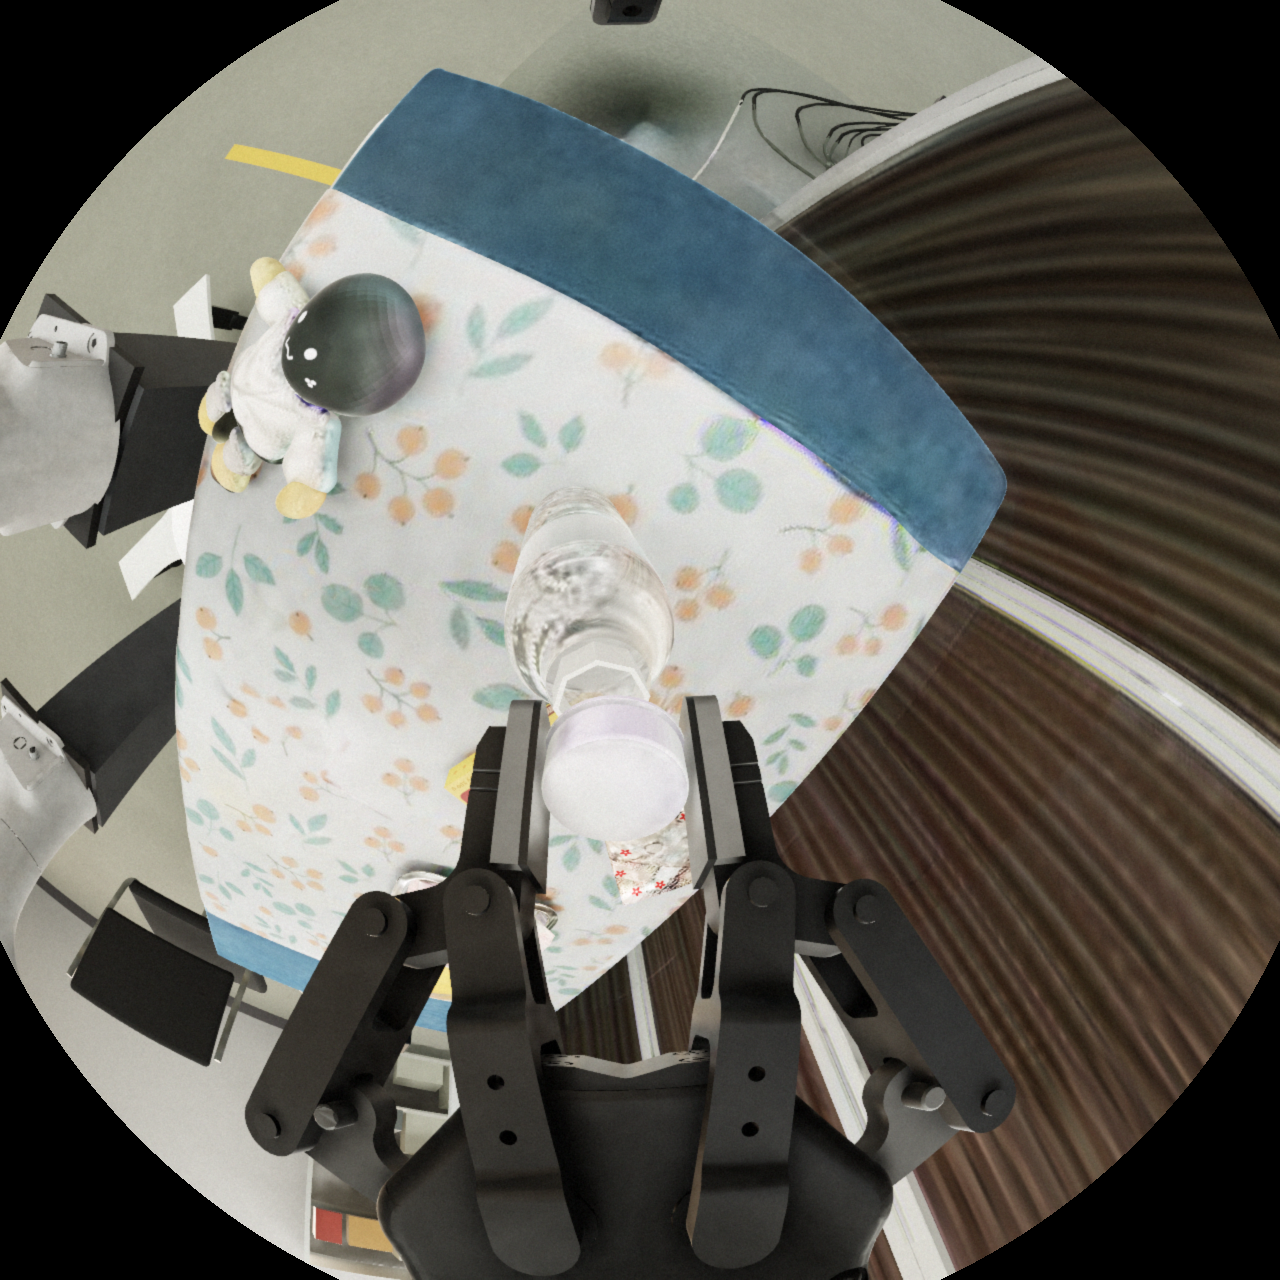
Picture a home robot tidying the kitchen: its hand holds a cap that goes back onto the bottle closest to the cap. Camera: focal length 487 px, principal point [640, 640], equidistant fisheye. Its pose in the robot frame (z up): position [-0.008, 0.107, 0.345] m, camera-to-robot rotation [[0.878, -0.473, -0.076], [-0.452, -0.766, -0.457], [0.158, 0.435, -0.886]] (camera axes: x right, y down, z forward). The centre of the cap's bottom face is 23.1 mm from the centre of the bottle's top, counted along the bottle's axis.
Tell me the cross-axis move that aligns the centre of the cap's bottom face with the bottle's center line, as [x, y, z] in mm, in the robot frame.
[-1.5, -0.9, 0.0]
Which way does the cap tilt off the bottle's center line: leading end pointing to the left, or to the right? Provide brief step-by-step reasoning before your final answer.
Leading end at [615, 753]
10 mm back along its center line: [615, 783]
If it were straight, that would be at [620, 783]
The difference has a component of 5.2 px to the left
At about 4.85 px/mm, that's 5.2 / 4.85 = 1.1 mm
Its rear end leans asin(1.1 / 10) = 6° that way, so its leading end points to the right
Answer: right
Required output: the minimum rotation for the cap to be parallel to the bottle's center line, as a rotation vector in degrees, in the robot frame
[3, 5, 0]
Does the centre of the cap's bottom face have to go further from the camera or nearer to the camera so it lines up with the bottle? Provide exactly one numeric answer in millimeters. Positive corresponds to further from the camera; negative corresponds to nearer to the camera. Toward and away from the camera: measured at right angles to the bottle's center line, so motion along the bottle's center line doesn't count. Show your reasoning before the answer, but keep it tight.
Leading end at [615, 753], bottle at [601, 703]
Gap along the axis ≈ 23.1 mm
Pushed straight on, it lands at [604, 698]
Its miss has a component of 4.4 px nearer to the camera
Scale that way ≈ 3.18 px/mm
Offset = 4.4 / 3.18 = 1.4 mm
Answer: 1.4
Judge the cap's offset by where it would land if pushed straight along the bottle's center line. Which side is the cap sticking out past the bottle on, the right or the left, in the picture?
right
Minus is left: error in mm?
1.0 mm
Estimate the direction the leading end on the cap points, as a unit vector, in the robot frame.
[0.10, -0.05, -0.99]
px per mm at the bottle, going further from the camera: 3.2
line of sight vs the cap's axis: 39 deg
